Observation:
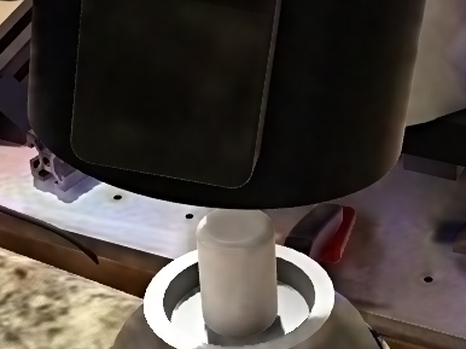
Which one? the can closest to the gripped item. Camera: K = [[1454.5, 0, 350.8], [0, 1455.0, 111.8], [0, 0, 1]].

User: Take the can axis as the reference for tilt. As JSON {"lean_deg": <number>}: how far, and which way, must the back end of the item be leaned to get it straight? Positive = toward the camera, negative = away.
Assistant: {"lean_deg": 5}

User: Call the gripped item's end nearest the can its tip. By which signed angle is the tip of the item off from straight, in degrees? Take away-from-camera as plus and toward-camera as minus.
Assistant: -5°

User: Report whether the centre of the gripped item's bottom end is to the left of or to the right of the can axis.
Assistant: left

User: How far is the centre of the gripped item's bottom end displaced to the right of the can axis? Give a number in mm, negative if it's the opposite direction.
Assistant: -1.6

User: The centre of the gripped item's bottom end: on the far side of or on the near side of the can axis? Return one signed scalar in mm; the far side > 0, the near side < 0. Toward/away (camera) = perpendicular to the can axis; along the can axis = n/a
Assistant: -9.3

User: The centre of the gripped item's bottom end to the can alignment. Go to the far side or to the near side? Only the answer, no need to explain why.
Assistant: far side
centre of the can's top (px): (235, 224)
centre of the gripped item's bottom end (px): (217, 120)
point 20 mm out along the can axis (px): (228, 111)
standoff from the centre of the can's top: 24.1 mm
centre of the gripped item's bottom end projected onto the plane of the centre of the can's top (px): (226, 261)
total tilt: 10°
